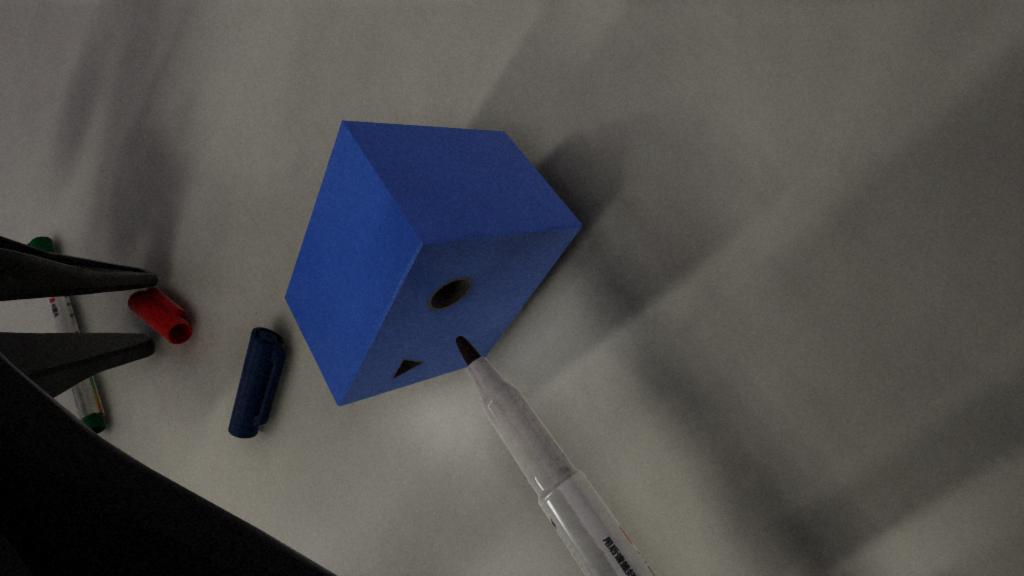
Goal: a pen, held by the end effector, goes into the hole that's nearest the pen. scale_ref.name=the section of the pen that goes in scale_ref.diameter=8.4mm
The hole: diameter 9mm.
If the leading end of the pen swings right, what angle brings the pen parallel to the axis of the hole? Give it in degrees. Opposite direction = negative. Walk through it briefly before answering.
Leading end at (457, 337)
50 mm back along its center line: (605, 553)
If it were straight, that would be at (598, 559)
The difference has a component of 9.0 px right
At about 5.67 px/mm, that's 9.0 / 5.67 = 1.6 mm
Its tail end leans asin(1.6 / 50) = 2° that way, so its leading end points left
So: +2

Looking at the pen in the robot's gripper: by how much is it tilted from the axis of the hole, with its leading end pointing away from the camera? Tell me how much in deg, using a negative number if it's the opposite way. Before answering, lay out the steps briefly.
If it were straight, the pen would be seen about 67° from end-on
It's seen about 71° from end-on
Its tail end leans 71 - 67 = 4° farther from the camera, so its leading end points closer to the camera
So: -4

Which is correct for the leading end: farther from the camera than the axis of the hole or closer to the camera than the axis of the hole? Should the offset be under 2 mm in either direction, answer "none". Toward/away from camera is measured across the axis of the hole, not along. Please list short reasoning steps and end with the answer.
Leading end at (457, 337), hole at (450, 294)
Gap along the axis ≈ 7.1 mm
Pushed straight in, it lands at (441, 311)
Its miss has a component of 9.9 px farther from the camera
Scale that way ≈ 2.07 px/mm
Offset = 9.9 / 2.07 = 4.8 mm
So: farther
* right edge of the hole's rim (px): (468, 282)
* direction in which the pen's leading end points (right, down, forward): [-0.57, -0.75, 0.34]
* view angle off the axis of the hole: 63°
